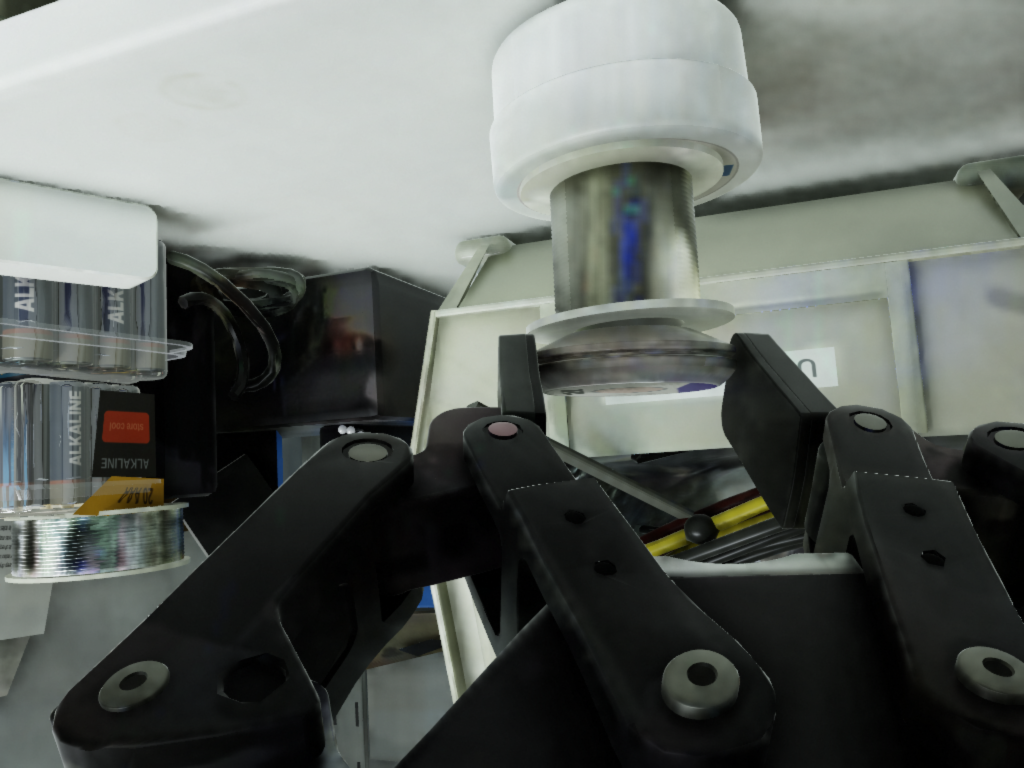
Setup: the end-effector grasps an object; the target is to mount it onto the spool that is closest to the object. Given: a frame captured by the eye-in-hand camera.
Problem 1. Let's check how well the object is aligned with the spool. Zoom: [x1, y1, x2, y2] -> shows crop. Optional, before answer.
[460, 170, 820, 530]
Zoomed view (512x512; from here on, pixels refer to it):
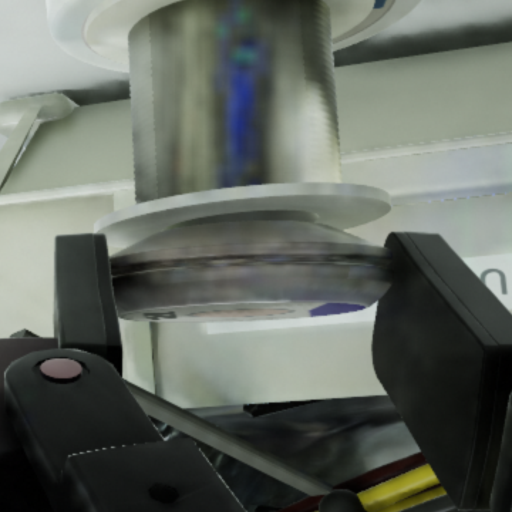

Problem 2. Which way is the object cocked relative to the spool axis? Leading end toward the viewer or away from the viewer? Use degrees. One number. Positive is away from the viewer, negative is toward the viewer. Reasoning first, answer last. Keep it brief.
If it were straight, the object would be seen about 81° from end-on
It's seen about 82° from end-on
Its tail end leans 82 - 81 = 1° away from the viewer, so its leading end points toward the viewer
So: -1

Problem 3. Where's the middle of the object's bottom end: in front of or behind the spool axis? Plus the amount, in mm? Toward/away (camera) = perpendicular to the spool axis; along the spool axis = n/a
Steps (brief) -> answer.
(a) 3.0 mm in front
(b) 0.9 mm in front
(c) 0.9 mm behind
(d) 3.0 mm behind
Leading end at [240, 235], spool at [238, 226]
Gap along the axis ≈ 1.7 mm
Pushed straight on, it lands at [239, 223]
Its miss has a component of 3.3 px toward the viewer
Scale that way ≈ 1.09 px/mm
Offset = 3.3 / 1.09 = 3.0 mm
So: a

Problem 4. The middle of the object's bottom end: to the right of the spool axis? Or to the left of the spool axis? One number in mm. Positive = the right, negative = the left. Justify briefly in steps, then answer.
Leading end at [240, 235], spool at [238, 226]
Gap along the axis ≈ 1.7 mm
Pushed straight on, it lands at [239, 223]
Its miss has a component of 0.8 px to the right
Scale that way ≈ 6.93 px/mm
Offset = 0.8 / 6.93 = 0.1 mm
So: 0.1

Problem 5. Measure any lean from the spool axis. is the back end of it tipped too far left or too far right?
left
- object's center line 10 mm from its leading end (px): [242, 304]
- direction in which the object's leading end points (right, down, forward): [-0.03, -1.00, 0.09]
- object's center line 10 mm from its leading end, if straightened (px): [245, 303]
